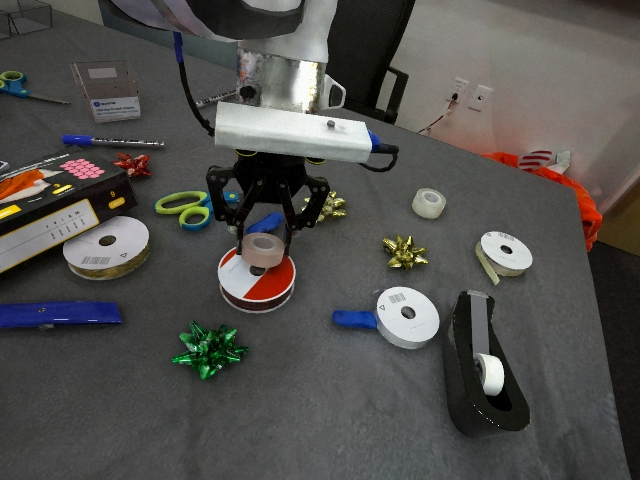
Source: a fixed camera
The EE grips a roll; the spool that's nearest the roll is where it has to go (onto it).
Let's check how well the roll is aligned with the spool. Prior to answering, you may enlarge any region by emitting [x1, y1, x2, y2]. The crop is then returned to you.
[170, 190, 310, 330]
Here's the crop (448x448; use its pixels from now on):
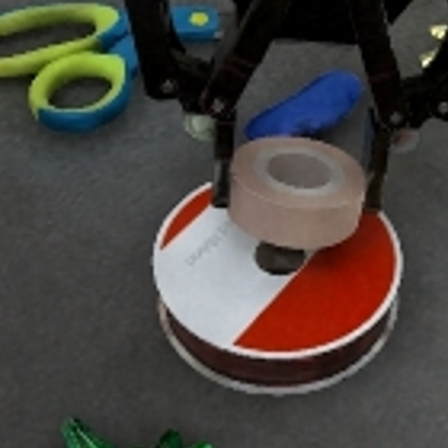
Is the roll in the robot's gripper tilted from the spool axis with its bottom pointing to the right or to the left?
left
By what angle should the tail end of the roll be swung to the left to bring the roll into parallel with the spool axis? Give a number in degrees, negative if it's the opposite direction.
+6
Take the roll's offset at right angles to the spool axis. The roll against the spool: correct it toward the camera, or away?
toward the camera
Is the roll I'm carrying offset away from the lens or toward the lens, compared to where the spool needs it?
It's offset away from the lens.
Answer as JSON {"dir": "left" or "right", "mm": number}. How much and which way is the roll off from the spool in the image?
{"dir": "right", "mm": 3.9}
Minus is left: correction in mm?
-3.9 mm
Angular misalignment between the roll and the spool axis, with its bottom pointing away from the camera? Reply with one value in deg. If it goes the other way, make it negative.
-16
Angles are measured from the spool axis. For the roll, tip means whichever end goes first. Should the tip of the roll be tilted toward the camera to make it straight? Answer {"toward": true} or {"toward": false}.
{"toward": false}
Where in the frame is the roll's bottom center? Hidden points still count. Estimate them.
[292, 211]
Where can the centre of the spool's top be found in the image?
[280, 255]
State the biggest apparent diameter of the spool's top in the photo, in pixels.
249 px
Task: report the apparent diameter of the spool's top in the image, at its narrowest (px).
190 px
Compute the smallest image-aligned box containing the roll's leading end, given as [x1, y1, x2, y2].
[224, 175, 358, 250]
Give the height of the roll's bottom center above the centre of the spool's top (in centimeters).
1.82 cm
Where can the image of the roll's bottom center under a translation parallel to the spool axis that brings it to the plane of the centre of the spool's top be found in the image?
[290, 240]
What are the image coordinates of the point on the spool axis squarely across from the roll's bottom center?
[281, 225]
